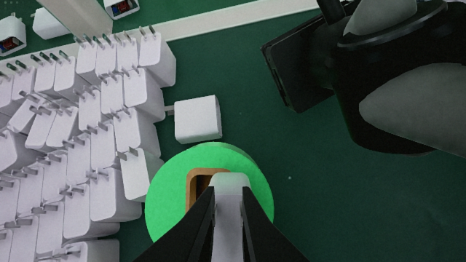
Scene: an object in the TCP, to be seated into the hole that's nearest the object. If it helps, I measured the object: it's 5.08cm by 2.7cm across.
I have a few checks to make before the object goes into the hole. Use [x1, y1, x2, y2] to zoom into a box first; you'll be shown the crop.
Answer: [140, 72, 330, 262]
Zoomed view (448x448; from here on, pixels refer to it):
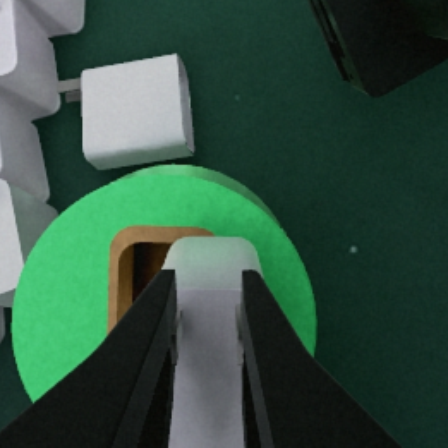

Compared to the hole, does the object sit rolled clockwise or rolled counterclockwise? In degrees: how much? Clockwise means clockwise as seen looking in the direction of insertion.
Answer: 1° counterclockwise
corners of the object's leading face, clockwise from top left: (167, 236), (258, 236), (256, 402), (167, 402)

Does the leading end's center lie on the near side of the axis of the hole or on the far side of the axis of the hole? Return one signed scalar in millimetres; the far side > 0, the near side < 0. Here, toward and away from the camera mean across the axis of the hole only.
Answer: -8

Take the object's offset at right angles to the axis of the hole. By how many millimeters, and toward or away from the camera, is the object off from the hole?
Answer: 8 mm toward the camera.
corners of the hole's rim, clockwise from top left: (118, 241), (213, 244), (208, 412), (114, 410)
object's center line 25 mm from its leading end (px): (210, 355)

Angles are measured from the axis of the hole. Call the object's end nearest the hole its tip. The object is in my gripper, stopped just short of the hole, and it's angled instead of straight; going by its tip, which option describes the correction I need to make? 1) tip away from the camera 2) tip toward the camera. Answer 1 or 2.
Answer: 1

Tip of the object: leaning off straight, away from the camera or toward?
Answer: Toward
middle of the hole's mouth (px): (163, 327)
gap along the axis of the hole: 9 mm
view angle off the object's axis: 20°
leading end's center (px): (212, 319)
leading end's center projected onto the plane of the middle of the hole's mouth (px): (212, 310)
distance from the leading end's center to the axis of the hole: 16 mm
